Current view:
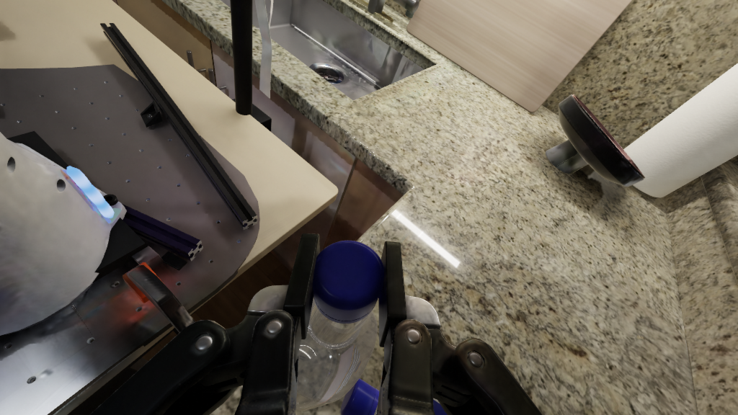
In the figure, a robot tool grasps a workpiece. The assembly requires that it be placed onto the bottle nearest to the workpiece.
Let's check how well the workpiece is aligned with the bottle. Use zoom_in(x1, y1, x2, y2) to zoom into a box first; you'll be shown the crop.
zoom_in(290, 220, 430, 360)
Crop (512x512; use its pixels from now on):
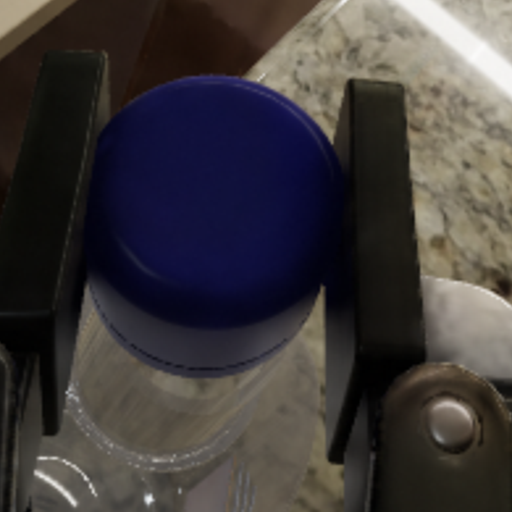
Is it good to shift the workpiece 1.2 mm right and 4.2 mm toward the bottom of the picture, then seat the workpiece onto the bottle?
Not yet. Tilt the workpiece's top 10.3° right, pivoting on its leading end. Then make that move, and push it straight on.
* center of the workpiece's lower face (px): (205, 257)
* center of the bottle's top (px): (198, 311)
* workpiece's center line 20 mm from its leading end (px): (215, 189)
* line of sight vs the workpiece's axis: 21.5°
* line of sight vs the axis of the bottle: 21.9°
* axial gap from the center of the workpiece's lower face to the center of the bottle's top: 8.2 mm
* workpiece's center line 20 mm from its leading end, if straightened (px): (246, 193)
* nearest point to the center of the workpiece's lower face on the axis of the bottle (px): (213, 290)
